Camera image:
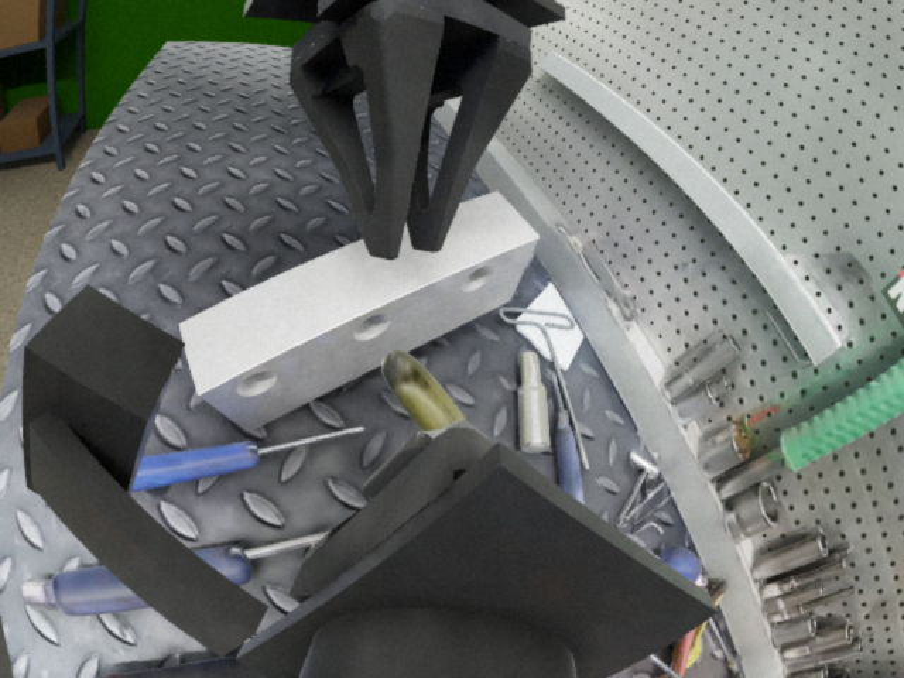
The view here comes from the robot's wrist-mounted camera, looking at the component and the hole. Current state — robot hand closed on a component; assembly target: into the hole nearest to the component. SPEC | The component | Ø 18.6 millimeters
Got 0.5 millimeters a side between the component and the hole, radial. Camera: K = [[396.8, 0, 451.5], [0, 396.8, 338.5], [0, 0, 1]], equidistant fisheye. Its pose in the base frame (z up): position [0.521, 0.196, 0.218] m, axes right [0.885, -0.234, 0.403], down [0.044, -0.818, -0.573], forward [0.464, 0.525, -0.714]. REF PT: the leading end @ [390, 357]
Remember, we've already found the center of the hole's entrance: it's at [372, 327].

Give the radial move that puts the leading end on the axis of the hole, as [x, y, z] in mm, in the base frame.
[-2.3, -0.9, 4.0]
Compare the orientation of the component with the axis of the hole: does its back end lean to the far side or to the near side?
near side
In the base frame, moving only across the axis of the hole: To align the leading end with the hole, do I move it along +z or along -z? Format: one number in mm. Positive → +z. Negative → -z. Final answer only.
4.0
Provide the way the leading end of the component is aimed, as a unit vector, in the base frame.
[-0.42, 0.90, -0.11]
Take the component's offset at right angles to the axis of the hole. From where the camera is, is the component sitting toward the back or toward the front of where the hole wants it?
back
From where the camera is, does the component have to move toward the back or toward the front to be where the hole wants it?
front
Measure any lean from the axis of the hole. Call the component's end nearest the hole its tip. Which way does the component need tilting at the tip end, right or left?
Right
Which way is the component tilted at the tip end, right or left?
Left
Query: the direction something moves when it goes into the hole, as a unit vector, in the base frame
[-0.35, 0.94, 0.00]
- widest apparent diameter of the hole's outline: 43 px
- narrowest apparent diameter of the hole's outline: 19 px
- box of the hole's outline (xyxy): [353, 313, 391, 340]
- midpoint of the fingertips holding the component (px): [460, 445]
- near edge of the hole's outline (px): [367, 318]
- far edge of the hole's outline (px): [377, 335]
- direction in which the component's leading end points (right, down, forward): [-0.63, -0.69, 0.36]
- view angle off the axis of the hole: 63.3°
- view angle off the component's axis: 65.3°
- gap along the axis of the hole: 15.0 mm
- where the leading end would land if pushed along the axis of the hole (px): [375, 331]
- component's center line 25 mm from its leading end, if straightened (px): [417, 402]
